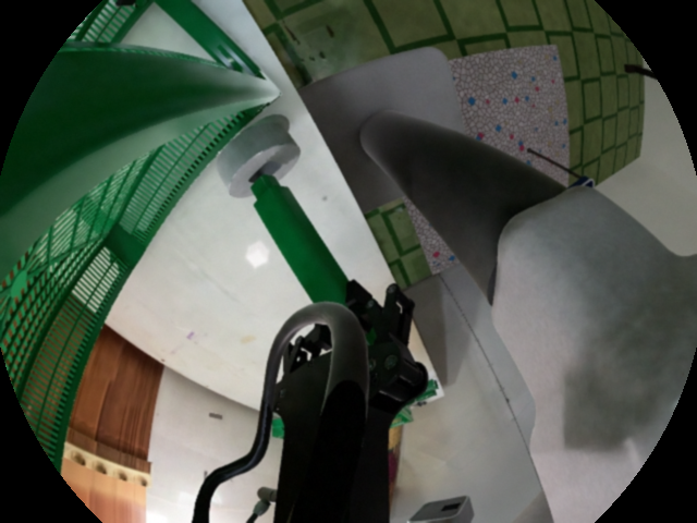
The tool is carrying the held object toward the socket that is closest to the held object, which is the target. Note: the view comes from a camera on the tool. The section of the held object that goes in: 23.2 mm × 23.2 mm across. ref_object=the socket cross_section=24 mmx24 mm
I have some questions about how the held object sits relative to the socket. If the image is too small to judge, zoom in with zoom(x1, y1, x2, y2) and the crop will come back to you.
zoom(200, 130, 340, 270)
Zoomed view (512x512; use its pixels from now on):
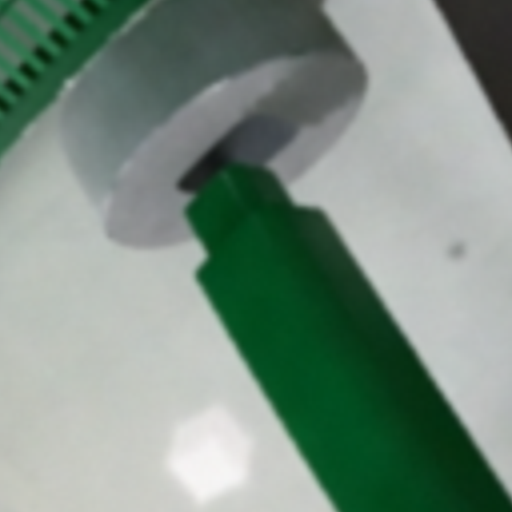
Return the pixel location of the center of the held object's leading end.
(228, 190)
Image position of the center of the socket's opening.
(239, 156)
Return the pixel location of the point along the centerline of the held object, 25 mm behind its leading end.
(288, 288)
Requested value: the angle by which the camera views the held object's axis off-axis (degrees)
62 degrees
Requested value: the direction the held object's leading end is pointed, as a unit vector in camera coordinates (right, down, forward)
[-0.55, -0.84, 0.03]
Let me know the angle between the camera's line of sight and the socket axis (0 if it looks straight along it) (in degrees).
66 degrees
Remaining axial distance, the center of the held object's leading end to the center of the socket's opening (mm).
7.8 mm
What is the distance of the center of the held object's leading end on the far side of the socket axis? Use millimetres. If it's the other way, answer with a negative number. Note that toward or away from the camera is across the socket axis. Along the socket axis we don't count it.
-6.7
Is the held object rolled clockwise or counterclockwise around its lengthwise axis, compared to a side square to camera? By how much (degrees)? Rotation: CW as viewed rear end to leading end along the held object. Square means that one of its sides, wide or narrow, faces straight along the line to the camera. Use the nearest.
Counterclockwise, 29 degrees
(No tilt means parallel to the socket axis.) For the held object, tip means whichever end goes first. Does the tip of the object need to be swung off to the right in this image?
No.
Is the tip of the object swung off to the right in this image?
Yes.
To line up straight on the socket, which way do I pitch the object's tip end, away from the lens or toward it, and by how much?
Toward the lens, 5°
